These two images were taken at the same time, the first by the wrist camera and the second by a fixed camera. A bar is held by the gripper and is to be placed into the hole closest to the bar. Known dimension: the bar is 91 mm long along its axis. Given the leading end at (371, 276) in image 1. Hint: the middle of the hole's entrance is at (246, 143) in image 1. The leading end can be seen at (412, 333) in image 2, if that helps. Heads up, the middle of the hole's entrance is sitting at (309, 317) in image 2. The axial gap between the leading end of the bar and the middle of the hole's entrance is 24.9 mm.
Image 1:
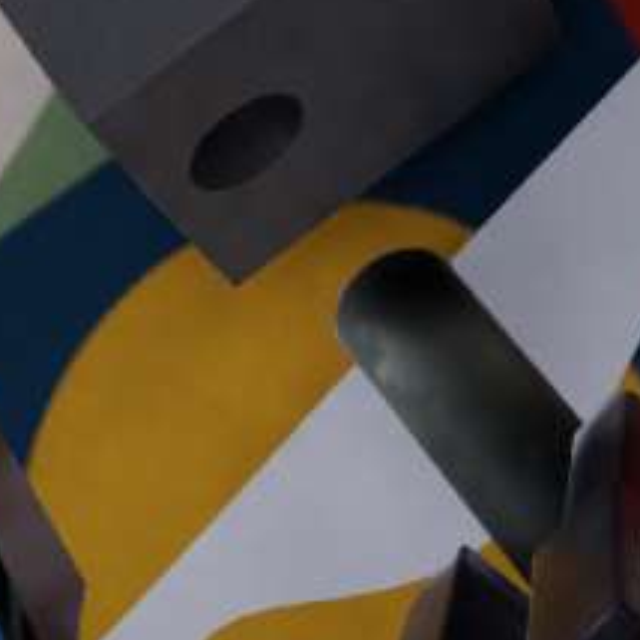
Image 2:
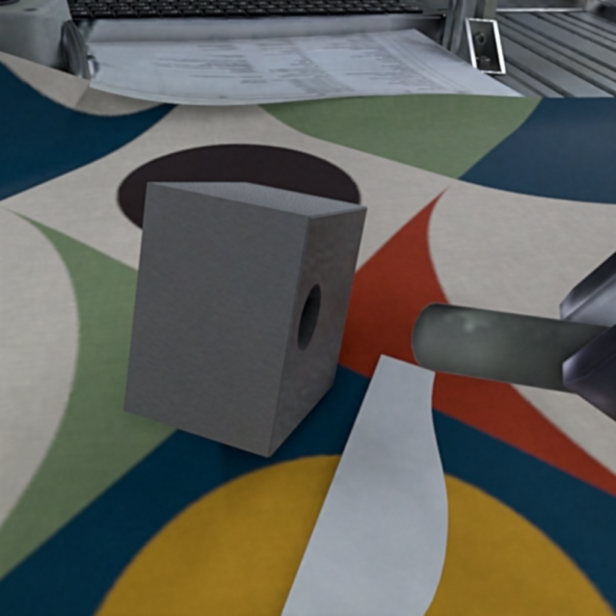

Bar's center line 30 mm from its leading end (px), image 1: (528, 469)
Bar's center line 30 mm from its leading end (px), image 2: (545, 353)
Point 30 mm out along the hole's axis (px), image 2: (430, 348)
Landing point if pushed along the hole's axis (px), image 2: (313, 308)
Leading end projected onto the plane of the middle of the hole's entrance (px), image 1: (256, 126)

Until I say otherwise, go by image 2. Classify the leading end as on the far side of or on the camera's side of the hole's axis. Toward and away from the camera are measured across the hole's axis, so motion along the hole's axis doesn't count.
Far side

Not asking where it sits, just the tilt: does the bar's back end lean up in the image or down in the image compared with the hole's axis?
Up
